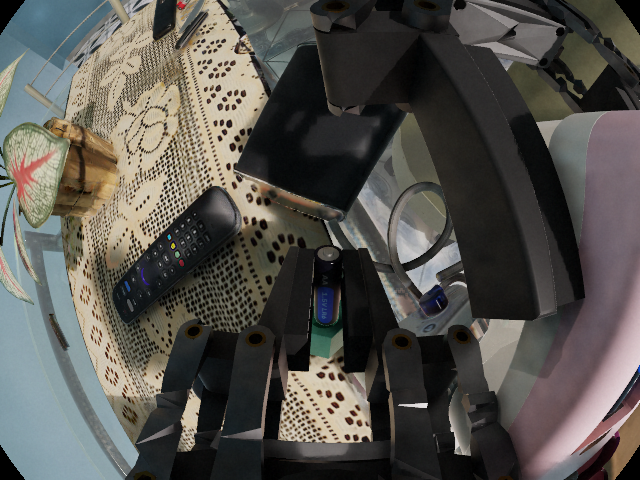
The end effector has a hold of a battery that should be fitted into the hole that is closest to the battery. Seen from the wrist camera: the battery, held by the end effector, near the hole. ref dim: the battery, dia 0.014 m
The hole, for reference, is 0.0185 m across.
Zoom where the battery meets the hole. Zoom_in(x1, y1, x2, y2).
zoom_in(290, 230, 410, 350)
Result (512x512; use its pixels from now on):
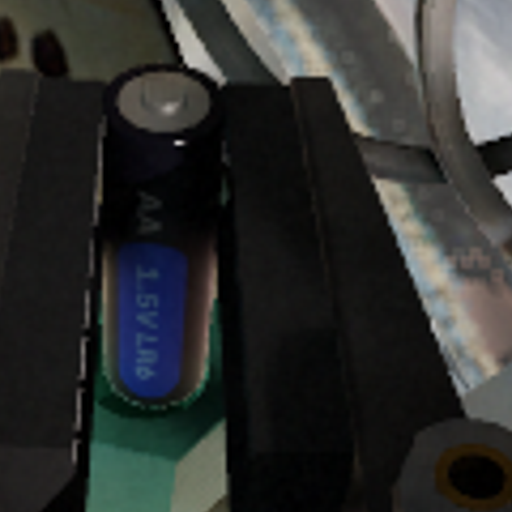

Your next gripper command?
Swing the battery's tail end 3° nearer to the camera, pivoting on its leading end. Shift the battery 1.6 mm to the left and 2.2 mm further from the camera. Then push it straight in.
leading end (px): (154,368)
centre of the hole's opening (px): (143,364)
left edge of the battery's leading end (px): (104,365)
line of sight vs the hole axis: 33°
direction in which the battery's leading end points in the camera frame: [0.00, 0.80, 0.61]
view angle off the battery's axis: 36°
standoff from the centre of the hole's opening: 2.5 mm
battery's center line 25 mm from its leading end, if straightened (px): (164,258)
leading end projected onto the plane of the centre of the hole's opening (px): (154,378)
